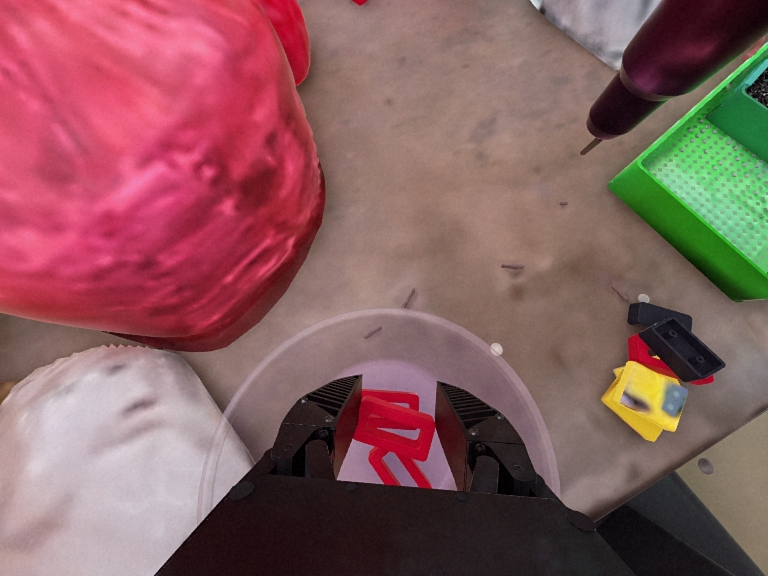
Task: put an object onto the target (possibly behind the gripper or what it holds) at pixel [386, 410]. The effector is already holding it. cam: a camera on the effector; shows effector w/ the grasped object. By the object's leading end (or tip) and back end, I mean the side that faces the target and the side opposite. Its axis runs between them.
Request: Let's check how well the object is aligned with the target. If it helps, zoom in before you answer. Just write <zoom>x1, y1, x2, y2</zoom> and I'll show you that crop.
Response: <zoom>300, 360, 460, 520</zoom>
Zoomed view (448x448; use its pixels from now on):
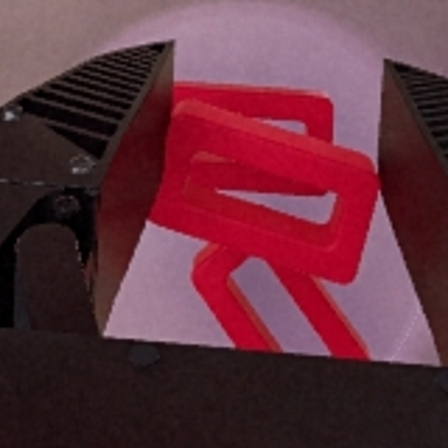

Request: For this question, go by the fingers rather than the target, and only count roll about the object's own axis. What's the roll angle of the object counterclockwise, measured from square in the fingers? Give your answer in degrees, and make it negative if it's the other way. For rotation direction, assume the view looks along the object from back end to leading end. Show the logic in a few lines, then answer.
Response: Across its leading end, its midline runs from (164, 146) to (362, 209)
Square in the fingers, that would run from (160, 169) to (366, 186)
So it's rolled about 12° clockwise
Final answer: -12

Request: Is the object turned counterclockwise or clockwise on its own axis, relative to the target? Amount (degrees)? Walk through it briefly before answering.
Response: Across its leading end, its midline runs from (164, 146) to (362, 209)
Matched to the target, that would run from (160, 169) to (366, 186)
So it's rolled about 13° clockwise
Final answer: 13° clockwise

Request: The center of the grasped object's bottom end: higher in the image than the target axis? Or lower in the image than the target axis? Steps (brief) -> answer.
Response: Leading end at (262, 178), target at (242, 141)
Gap along the axis ≈ 22.9 mm
Pushed straight on, it lands at (259, 152)
Its miss has a component of 11.2 px down in the image
Scale that way ≈ 4.24 px/mm
Offset = 11.2 / 4.24 = 2.6 mm
Final answer: lower

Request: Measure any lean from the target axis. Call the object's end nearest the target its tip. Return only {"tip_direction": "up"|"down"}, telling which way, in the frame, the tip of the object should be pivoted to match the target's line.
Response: {"tip_direction": "down"}

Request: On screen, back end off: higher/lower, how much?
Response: Lower, 7°

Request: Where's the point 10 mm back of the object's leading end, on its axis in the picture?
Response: (262, 197)

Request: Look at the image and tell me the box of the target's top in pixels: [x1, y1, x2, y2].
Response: [146, 84, 335, 200]

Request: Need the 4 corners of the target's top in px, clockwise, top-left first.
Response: (154, 84), (335, 97), (331, 200), (146, 186)

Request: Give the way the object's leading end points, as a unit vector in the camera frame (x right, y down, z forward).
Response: [0.04, 0.07, 1.00]

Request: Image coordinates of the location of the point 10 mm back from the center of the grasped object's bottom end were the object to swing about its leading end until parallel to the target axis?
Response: (264, 191)
